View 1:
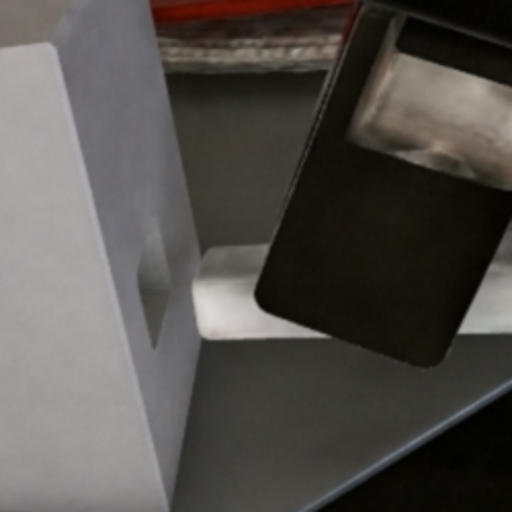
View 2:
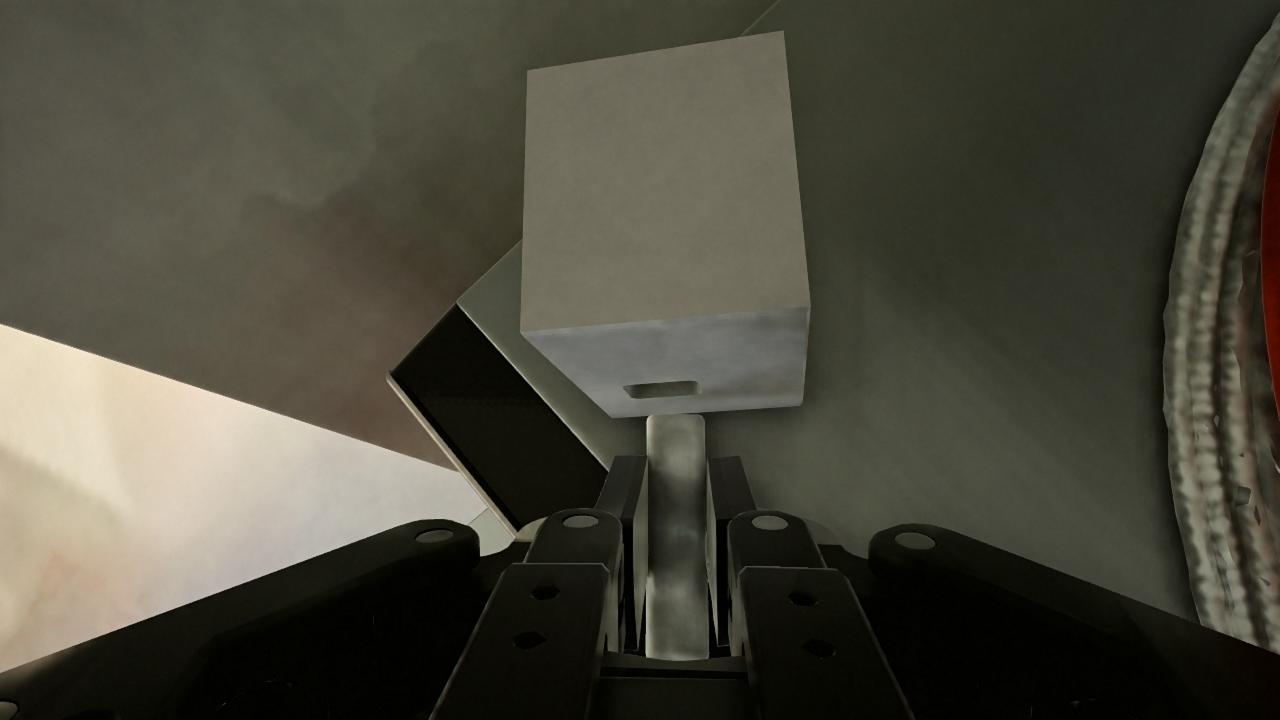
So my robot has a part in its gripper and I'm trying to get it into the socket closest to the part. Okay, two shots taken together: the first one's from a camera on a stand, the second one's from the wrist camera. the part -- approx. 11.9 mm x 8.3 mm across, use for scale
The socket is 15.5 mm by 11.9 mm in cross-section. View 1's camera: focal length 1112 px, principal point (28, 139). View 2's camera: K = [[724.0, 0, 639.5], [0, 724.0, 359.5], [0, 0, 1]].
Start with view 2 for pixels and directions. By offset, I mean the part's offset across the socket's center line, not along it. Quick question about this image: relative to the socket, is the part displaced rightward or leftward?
It's displaced rightward.
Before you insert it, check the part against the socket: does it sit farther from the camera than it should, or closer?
Farther
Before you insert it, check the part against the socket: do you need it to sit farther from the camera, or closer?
Closer
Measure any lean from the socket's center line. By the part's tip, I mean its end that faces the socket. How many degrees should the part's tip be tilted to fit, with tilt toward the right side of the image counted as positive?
-2°
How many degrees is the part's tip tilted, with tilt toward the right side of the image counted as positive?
2°
